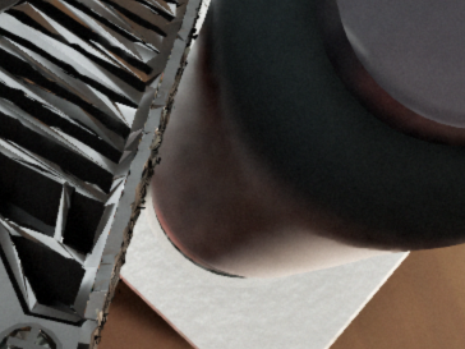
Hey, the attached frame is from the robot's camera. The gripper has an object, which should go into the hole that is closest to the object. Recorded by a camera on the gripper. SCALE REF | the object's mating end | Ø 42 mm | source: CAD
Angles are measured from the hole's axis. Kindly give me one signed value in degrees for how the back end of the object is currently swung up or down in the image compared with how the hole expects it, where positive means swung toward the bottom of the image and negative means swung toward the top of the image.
-8.0°
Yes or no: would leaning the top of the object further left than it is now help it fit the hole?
yes
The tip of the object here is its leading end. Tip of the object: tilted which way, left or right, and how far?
10.3° to the left
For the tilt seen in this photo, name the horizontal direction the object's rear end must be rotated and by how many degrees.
Left, 10.3°
